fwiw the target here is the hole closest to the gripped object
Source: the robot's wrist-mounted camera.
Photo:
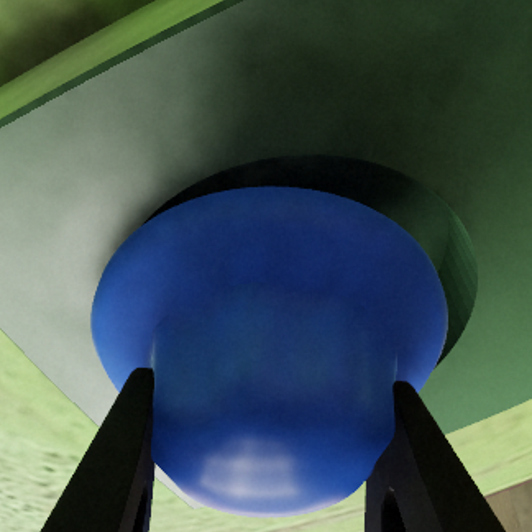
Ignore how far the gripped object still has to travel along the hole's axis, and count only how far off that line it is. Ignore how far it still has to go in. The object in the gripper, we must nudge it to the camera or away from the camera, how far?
To the camera, 0.7 mm.
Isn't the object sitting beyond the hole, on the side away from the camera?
Yes
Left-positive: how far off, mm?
4.9 mm
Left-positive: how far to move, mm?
-4.9 mm
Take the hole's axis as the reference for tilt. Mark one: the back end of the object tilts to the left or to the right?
left
